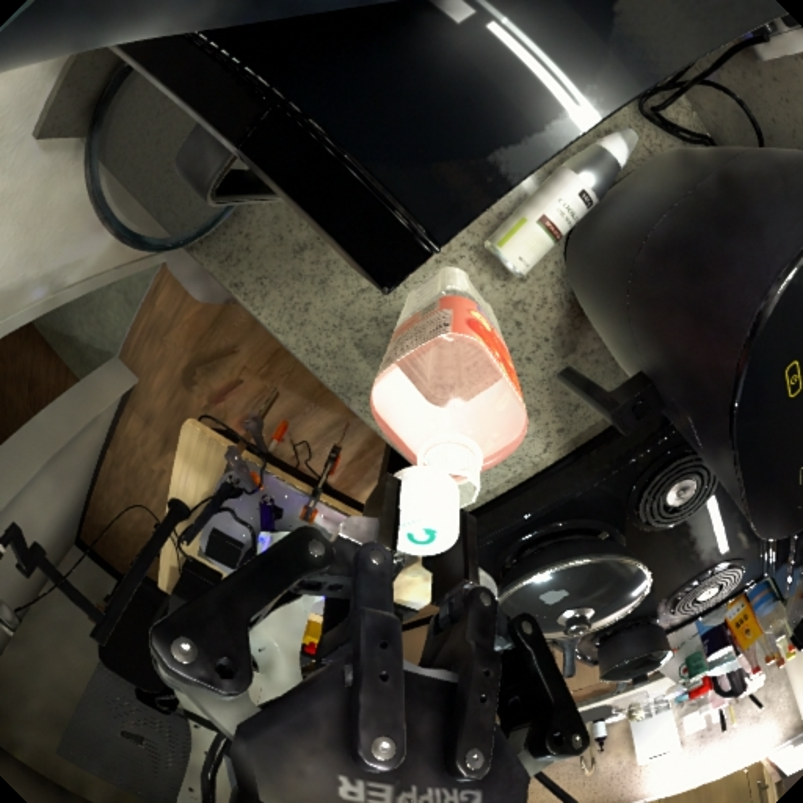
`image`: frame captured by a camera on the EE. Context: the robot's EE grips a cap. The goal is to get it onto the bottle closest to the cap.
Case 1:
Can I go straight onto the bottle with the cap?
Not yet. Shift the cap 13 mm right and 4 mm farther from the camera. Then slide it straight on.
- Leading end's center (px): [422, 493]
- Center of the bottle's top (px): [452, 491]
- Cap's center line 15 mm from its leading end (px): [420, 518]
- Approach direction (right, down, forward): [0.11, -0.50, 0.86]
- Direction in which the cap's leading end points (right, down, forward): [0.10, -0.49, 0.87]
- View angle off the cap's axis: 43.1°
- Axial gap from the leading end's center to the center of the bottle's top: 6 mm
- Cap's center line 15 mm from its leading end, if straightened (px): [420, 518]
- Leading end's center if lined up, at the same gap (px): [452, 500]
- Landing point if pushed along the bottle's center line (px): [423, 484]
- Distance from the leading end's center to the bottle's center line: 13 mm
